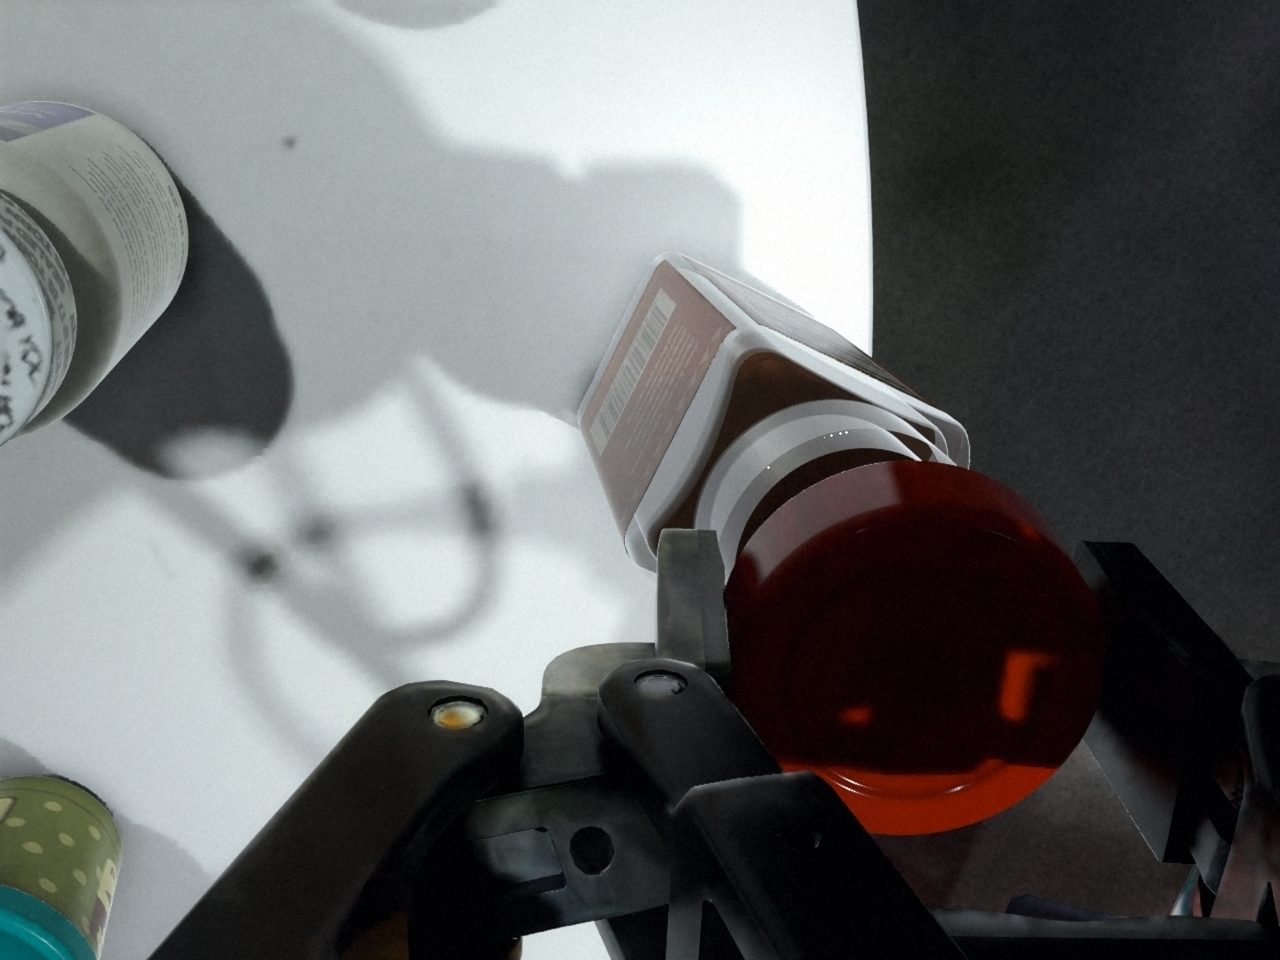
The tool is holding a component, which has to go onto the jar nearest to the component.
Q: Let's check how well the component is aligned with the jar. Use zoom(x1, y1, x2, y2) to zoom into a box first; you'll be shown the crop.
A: zoom(520, 290, 1190, 960)
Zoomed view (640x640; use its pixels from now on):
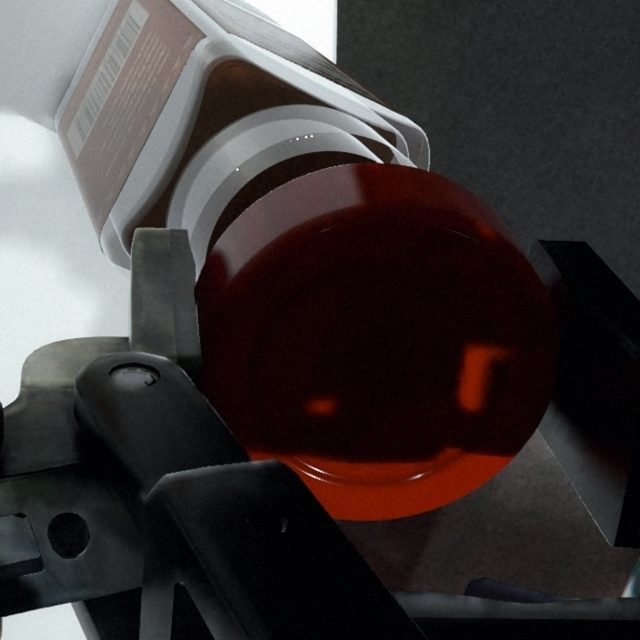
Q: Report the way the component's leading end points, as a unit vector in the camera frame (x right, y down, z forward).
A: [-0.01, -0.38, 0.93]
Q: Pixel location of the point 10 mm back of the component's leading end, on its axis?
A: x=373, y=358
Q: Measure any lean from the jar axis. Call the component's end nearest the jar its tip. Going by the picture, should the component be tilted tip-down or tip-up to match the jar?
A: tip-down
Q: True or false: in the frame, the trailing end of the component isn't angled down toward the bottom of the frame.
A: False
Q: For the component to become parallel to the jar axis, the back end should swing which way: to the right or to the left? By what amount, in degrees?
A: right, 8°
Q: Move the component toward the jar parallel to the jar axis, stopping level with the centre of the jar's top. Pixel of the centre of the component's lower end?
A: x=323, y=274
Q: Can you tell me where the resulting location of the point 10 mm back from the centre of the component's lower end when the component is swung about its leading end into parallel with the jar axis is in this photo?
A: x=385, y=353
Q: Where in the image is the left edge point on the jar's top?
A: x=184, y=270
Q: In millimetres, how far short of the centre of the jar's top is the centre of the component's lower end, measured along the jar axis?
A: 16 mm
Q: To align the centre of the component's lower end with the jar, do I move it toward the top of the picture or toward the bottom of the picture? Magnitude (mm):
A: up, 2 mm
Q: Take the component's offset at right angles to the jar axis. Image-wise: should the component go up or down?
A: Up
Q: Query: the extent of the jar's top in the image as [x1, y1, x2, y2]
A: [186, 133, 447, 385]
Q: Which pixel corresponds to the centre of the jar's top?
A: x=318, y=263
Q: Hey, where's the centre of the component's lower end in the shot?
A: x=359, y=320
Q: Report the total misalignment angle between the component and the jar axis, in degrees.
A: 9°
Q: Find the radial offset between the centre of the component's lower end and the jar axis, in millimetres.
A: 2 mm
